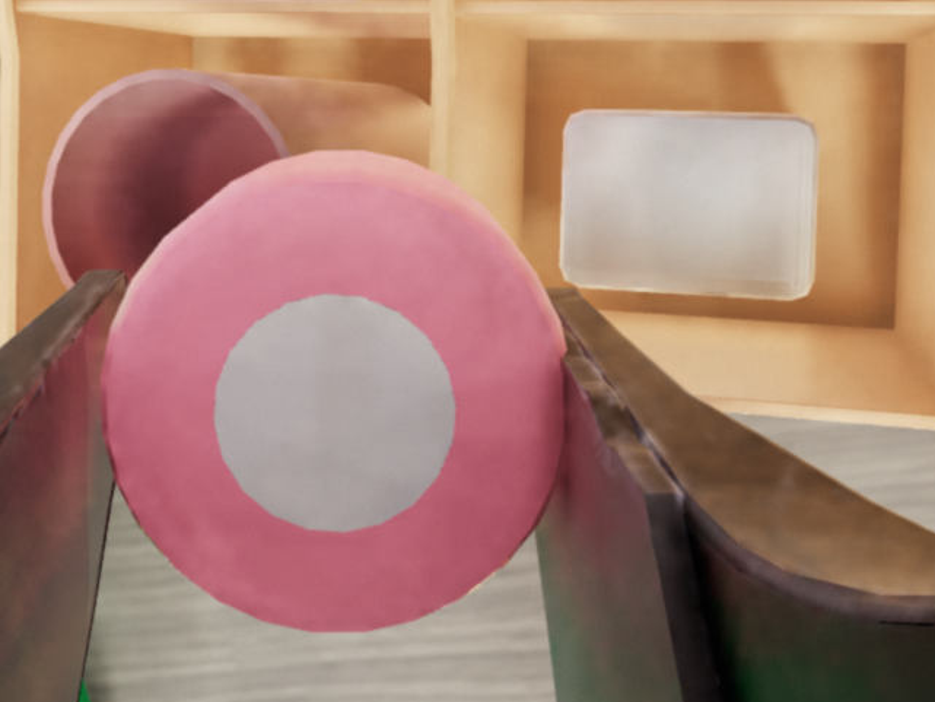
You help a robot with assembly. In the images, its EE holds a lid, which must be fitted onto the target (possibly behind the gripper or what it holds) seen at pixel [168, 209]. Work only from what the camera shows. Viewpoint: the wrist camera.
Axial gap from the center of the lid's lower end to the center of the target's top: 40.0 mm
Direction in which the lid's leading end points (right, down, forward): [0.02, -0.07, 1.00]
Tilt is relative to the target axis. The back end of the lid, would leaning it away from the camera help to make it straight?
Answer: Yes
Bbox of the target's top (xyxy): [42, 69, 301, 349]
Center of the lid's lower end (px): [342, 352]
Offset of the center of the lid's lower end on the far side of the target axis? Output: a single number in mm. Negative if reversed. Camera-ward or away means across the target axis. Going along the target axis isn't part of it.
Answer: -32.8
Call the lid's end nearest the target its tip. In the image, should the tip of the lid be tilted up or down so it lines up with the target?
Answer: down
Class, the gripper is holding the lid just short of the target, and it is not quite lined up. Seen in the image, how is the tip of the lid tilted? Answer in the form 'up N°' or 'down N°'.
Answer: up 7°
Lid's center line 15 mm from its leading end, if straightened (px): [298, 378]
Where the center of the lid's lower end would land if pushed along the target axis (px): [425, 301]
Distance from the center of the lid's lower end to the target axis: 40.4 mm
